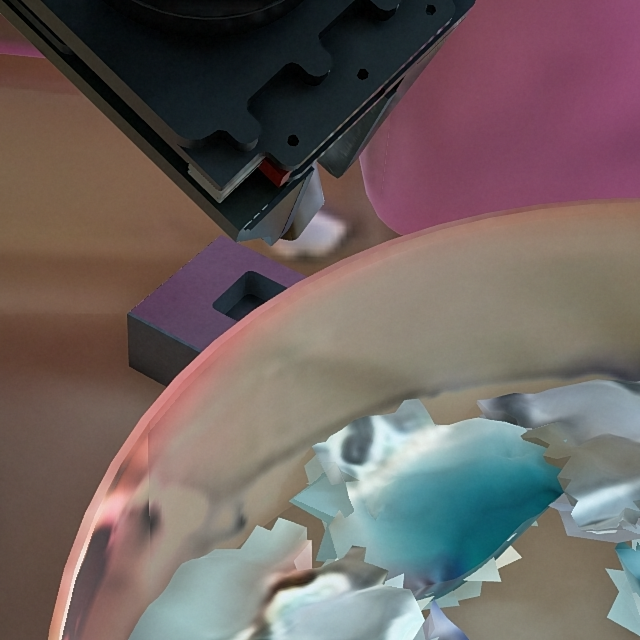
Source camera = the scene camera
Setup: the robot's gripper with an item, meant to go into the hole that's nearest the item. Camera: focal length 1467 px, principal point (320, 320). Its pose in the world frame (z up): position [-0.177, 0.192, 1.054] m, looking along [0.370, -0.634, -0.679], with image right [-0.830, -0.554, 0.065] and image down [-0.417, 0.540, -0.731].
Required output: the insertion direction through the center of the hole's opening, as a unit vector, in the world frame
[0.00, 0.00, -1.00]
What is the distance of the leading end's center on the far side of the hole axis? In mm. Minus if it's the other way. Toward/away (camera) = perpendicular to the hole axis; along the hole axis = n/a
-0.5
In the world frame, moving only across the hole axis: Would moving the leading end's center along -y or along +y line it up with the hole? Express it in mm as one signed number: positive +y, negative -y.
1.2
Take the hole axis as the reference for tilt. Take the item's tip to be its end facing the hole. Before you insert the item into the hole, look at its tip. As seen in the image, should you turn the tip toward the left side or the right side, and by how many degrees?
The left side, 13 degrees
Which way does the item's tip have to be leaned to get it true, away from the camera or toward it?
Away
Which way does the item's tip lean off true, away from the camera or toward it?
Toward
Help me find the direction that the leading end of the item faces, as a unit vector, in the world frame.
[-0.23, -0.06, -0.97]
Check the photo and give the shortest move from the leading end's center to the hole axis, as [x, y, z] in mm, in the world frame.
[2.7, 1.2, 0.0]
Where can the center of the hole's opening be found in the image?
(262, 304)
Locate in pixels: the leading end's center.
(277, 213)
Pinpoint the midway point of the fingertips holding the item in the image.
(271, 174)
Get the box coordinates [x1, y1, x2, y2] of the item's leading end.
[223, 187, 331, 241]
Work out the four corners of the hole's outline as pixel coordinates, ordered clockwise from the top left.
(207, 306), (249, 268), (315, 301), (274, 340)
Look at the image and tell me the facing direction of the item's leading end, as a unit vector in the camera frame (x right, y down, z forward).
[0.16, 0.77, 0.62]
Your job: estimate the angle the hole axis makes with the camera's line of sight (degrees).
48 deg
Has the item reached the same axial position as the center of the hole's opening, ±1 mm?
no
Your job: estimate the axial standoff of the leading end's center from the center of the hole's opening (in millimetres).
33.4 mm
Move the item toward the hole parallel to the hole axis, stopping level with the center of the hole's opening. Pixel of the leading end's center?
(272, 305)
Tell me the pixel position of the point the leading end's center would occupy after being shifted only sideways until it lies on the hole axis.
(266, 211)
